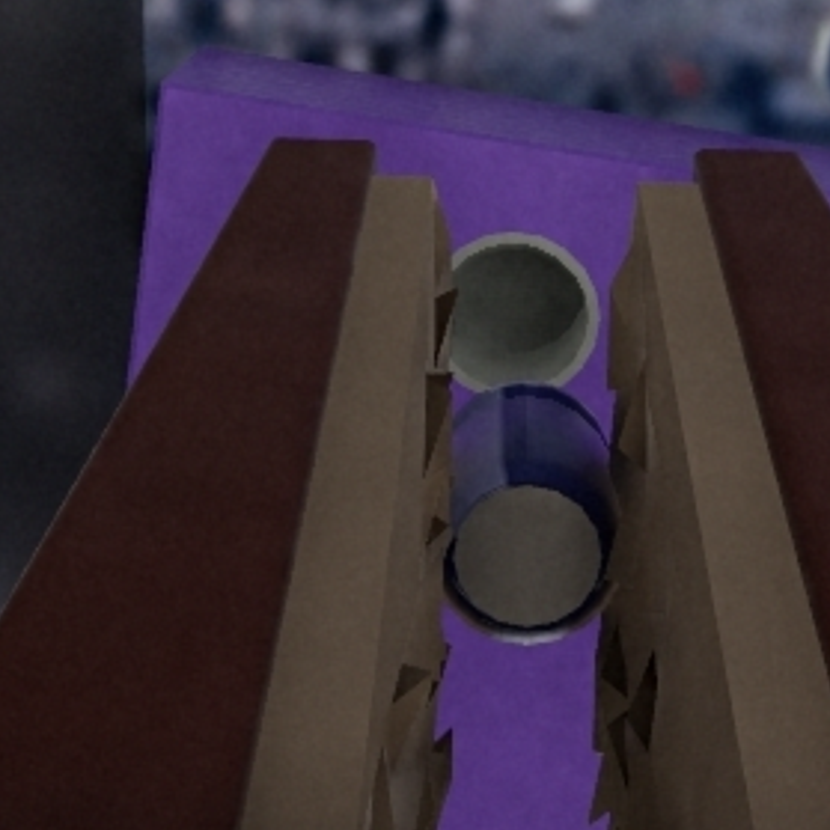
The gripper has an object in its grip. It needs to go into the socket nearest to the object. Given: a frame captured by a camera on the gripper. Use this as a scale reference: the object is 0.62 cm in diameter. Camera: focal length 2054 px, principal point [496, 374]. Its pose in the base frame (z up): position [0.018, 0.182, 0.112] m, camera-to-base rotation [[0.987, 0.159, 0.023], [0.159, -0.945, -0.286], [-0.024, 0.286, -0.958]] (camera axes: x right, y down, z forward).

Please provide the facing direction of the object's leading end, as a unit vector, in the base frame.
[-0.01, -0.05, -1.00]
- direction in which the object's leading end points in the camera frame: [0.00, -0.24, 0.97]
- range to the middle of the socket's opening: 10.1 cm
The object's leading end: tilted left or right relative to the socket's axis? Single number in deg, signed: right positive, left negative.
-1
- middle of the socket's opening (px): [512, 317]
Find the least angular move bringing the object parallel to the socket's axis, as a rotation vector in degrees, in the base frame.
[3, -1, 0]
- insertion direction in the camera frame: [0.02, -0.29, 0.96]
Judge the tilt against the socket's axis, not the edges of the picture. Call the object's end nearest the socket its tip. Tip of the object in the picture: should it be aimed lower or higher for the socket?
higher
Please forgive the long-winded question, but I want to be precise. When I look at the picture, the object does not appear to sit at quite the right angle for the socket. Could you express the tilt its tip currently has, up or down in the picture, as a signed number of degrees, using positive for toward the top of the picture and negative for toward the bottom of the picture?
-3°
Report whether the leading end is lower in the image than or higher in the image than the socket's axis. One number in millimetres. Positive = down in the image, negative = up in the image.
-2
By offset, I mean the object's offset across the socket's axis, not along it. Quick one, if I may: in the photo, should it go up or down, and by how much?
Down, 2 mm
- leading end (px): [524, 460]
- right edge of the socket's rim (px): [588, 317]
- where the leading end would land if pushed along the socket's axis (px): [530, 284]
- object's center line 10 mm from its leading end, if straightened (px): [520, 562]
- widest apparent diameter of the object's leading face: 172 px
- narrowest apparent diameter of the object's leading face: 164 px
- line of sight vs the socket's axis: 15°
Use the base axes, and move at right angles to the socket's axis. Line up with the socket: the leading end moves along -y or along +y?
-y
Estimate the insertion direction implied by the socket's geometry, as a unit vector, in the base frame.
[0.00, 0.00, -1.00]
